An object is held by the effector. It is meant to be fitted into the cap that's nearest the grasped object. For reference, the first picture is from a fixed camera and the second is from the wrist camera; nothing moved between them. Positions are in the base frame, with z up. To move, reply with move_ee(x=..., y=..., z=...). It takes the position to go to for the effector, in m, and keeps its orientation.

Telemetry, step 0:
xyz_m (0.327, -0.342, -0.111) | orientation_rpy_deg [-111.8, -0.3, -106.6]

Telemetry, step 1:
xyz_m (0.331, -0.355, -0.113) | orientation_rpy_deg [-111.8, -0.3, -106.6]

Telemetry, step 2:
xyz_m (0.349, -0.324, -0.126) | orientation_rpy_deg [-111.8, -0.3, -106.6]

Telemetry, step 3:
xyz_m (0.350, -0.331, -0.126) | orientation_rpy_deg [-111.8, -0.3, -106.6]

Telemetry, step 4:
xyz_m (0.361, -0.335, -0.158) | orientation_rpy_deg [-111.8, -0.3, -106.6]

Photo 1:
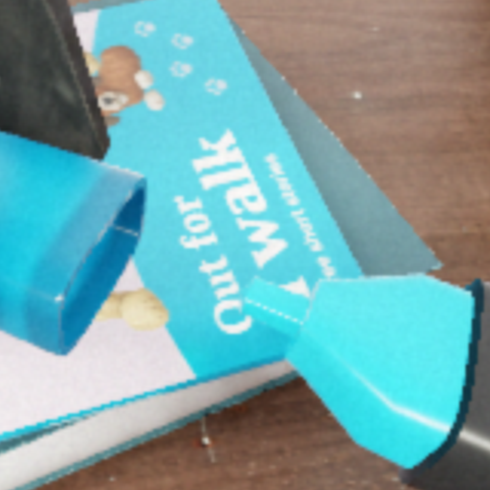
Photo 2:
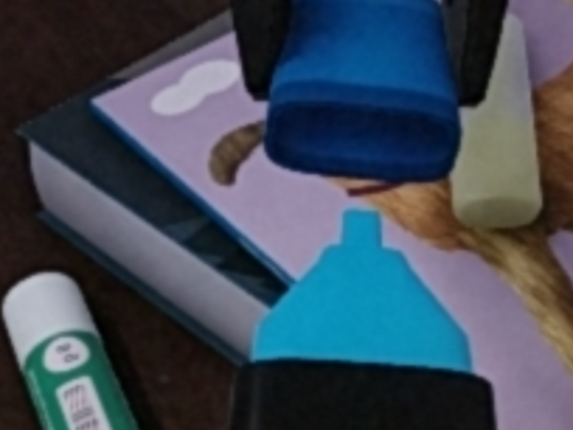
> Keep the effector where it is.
move_ee(x=0.361, y=-0.335, z=-0.158)
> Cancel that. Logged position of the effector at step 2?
(0.349, -0.324, -0.126)
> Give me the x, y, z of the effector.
(0.361, -0.335, -0.158)
